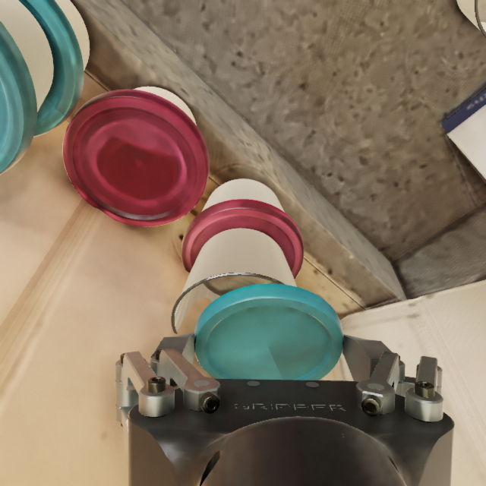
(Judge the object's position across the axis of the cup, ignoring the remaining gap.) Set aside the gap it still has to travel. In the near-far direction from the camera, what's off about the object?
It's too far from the camera.
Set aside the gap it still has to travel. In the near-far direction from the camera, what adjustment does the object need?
Move it nearer the camera.
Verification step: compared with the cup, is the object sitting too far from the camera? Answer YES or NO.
YES
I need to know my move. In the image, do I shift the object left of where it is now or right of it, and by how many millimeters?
Left of it, 15.1 mm
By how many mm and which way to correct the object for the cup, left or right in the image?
15.1 mm left
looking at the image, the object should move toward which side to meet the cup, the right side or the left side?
the left side
